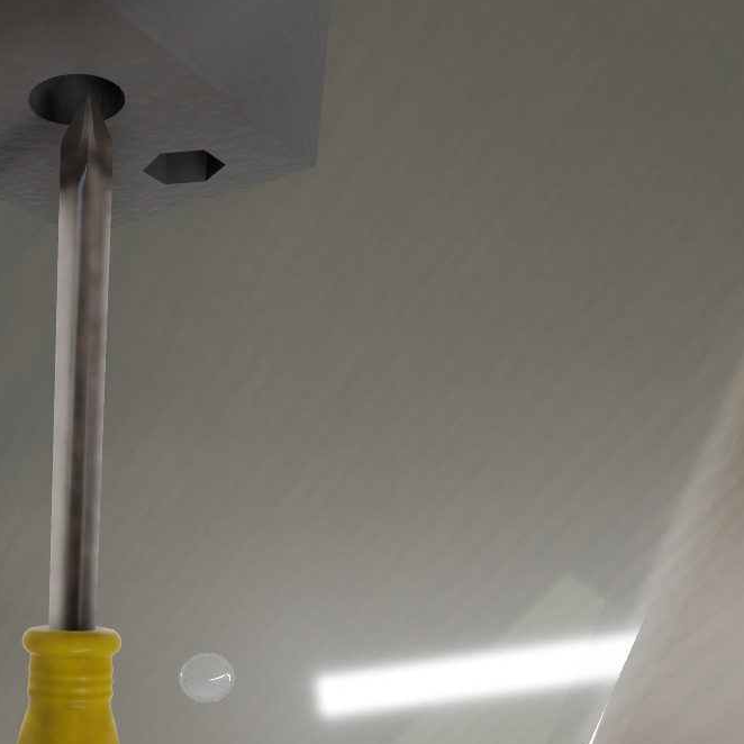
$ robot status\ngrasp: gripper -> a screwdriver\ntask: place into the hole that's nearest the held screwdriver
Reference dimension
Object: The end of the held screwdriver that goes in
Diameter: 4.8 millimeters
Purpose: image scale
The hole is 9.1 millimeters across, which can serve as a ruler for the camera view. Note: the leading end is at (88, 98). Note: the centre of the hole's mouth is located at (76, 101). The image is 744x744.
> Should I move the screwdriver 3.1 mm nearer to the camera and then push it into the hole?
No. That move goes the wrong way. Move the screwdriver 3.1 mm further from the camera. Then slide it straight in.
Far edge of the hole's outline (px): (76, 125)
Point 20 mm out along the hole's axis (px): (70, 330)
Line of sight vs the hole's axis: 65 degrees
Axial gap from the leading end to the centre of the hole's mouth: 1.2 mm
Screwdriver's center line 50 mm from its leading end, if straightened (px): (71, 644)
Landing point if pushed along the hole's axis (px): (89, 82)
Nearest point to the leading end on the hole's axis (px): (76, 115)
